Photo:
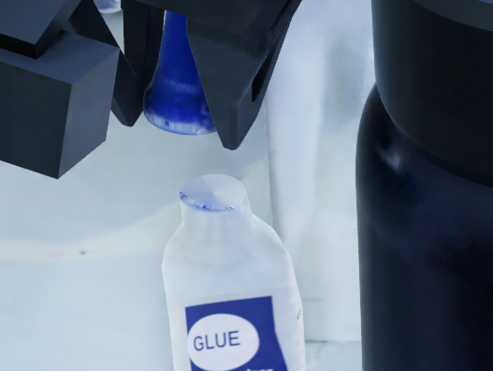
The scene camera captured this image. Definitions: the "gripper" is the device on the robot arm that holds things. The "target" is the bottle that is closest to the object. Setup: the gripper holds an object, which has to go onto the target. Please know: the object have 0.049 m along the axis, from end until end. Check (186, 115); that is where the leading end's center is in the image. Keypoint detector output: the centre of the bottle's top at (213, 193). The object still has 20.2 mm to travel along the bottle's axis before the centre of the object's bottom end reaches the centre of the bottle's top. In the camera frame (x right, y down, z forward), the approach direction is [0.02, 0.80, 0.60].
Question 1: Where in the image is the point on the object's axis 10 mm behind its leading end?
(187, 81)
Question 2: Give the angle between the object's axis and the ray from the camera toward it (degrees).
61.3
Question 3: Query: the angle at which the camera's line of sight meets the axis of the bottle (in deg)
52.9
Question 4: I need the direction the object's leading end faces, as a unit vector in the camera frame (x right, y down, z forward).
[-0.09, 0.87, 0.49]
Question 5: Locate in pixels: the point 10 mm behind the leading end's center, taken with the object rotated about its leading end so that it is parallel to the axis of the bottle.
(183, 83)
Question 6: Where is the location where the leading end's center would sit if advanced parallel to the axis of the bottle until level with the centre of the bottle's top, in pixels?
(191, 177)
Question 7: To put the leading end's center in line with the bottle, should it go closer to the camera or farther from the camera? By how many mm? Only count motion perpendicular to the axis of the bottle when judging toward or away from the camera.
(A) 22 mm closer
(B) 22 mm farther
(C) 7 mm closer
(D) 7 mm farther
C
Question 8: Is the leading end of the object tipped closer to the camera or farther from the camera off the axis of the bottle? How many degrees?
6.5 degrees closer
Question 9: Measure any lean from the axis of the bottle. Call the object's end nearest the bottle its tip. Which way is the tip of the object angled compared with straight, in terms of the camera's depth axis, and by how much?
Toward the camera, 6.5°
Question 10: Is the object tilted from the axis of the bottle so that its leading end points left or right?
Left
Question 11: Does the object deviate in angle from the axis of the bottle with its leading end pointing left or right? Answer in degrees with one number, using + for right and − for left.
-7.0
